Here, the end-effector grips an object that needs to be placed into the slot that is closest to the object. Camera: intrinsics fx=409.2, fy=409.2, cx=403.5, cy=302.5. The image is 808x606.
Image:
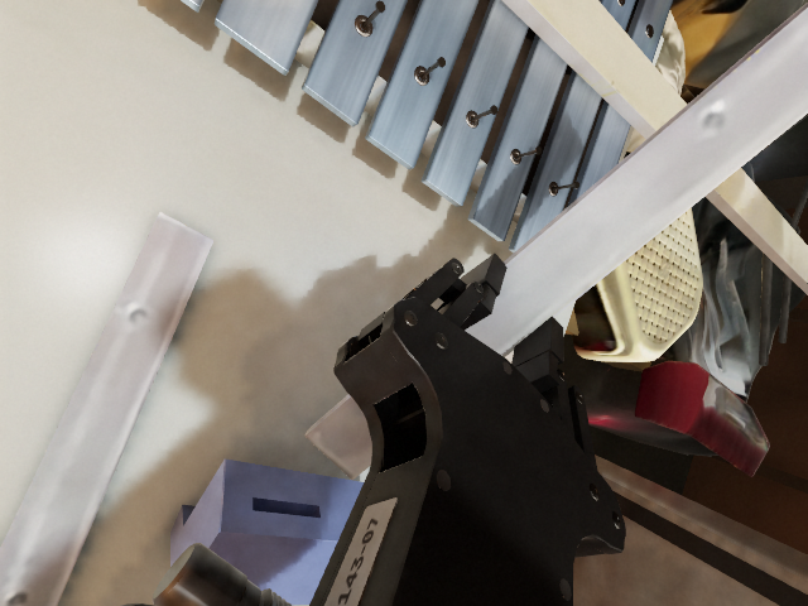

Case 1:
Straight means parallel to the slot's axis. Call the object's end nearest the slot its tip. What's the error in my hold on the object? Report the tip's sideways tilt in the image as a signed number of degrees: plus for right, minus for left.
-13°

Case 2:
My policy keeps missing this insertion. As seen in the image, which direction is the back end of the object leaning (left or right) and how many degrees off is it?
Right, 13 degrees

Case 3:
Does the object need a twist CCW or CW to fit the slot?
It needs a 23° twist CCW.

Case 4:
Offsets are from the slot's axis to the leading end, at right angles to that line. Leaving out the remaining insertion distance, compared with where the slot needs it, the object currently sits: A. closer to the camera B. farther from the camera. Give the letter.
B

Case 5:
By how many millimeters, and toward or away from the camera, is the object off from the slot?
12.1 mm away from the camera.

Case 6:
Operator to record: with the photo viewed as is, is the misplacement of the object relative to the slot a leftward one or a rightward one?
Rightward
